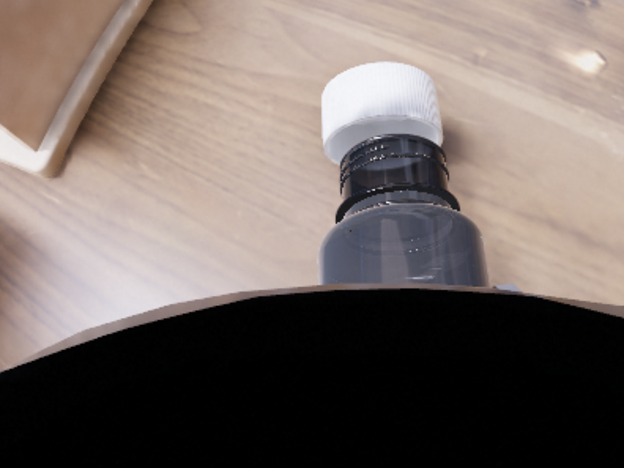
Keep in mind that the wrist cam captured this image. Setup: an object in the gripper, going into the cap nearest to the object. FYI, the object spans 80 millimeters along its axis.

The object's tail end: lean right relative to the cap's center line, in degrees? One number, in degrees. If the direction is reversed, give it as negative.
-0.8
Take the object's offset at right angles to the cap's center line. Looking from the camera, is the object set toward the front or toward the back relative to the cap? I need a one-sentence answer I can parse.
It is set toward the back.
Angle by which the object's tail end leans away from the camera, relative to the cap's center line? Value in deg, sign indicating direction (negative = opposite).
-8.1
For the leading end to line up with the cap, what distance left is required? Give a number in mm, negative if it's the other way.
2.4
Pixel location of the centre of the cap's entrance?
(383, 145)
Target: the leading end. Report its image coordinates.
(393, 164)
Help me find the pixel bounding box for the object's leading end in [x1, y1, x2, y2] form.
[339, 131, 446, 191]
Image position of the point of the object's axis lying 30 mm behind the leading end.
(401, 254)
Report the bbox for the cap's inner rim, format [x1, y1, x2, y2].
[328, 116, 437, 169]
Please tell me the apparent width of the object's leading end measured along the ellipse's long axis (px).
107 px
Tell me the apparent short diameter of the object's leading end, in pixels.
60 px
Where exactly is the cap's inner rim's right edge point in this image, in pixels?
(438, 139)
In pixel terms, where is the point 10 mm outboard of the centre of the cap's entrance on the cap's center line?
(386, 175)
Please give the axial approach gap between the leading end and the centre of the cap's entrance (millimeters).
5.6 mm
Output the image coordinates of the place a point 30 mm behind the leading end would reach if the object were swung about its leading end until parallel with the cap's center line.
(403, 259)
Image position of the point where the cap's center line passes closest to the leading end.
(384, 161)
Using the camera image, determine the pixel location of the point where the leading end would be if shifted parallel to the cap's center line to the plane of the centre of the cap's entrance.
(391, 147)
